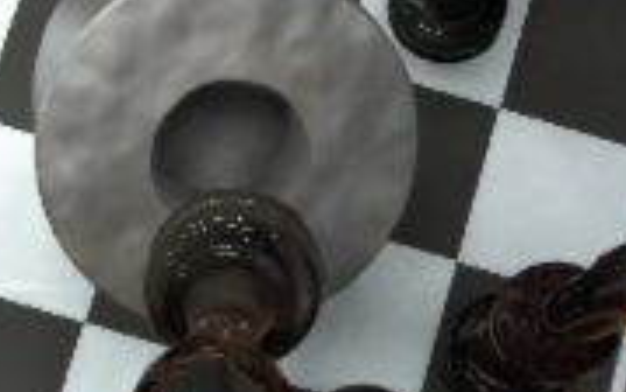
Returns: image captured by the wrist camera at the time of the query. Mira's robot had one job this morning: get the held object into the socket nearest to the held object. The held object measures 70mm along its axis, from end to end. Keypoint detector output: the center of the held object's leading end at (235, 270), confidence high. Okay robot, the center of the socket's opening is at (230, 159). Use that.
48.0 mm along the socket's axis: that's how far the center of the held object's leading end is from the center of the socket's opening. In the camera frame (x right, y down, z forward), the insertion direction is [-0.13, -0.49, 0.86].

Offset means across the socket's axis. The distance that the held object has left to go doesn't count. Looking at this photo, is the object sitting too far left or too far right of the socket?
It's sitting too far left.
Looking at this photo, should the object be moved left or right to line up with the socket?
It should be moved right.
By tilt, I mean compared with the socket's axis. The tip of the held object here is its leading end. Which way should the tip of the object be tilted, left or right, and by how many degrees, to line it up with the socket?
Left, 11 degrees
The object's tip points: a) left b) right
b
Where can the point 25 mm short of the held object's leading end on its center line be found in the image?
(226, 346)
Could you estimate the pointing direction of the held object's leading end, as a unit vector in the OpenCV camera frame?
[0.06, -0.51, 0.86]
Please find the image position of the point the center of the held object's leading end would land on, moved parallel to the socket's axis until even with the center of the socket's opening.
(201, 166)
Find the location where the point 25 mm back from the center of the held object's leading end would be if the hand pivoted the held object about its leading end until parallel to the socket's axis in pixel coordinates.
(258, 341)
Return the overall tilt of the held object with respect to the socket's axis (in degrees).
11°
